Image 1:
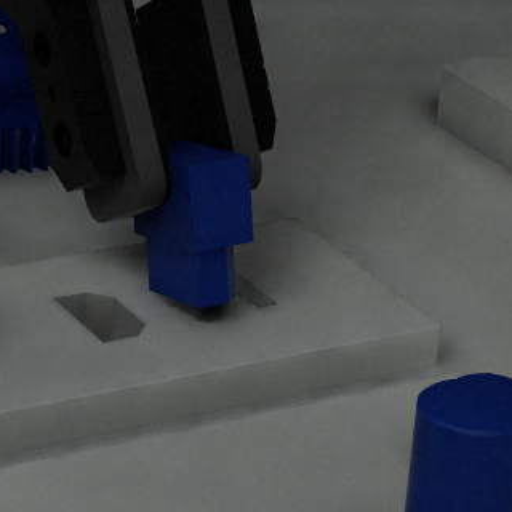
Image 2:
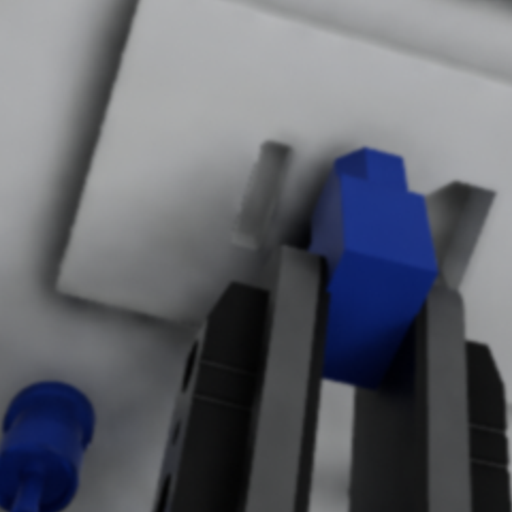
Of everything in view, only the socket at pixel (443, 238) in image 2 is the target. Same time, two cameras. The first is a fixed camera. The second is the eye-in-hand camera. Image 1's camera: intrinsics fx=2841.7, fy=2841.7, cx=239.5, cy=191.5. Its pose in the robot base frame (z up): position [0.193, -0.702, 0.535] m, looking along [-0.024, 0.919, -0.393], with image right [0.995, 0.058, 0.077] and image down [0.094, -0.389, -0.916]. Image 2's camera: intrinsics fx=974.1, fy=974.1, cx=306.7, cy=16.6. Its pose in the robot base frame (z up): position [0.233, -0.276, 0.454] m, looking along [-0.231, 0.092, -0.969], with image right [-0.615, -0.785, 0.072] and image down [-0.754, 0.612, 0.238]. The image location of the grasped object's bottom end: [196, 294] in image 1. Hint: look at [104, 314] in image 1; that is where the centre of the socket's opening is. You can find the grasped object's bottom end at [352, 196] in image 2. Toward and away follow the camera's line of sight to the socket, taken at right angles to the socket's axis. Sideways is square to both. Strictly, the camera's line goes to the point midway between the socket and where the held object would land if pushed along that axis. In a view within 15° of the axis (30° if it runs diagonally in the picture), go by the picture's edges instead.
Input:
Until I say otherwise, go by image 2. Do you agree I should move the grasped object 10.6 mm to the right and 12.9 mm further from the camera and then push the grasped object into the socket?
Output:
No. Tilt the grasped object's tail end 8 degrees to the right and 11 degrees nearer to the camera, pivoting on its leading end. Then make that move, and push it straight in.

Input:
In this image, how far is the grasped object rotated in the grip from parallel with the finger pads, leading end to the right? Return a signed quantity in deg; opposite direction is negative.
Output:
0
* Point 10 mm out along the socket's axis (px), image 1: [107, 262]
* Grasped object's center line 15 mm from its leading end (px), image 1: [191, 211]
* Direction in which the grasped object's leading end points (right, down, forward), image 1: [0.06, 0.98, 0.20]
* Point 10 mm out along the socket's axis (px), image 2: [458, 270]
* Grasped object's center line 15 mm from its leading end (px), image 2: [358, 266]
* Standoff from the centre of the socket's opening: 2.6 mm
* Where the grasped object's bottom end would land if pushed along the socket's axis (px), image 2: [350, 189]
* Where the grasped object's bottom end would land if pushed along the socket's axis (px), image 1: [195, 308]
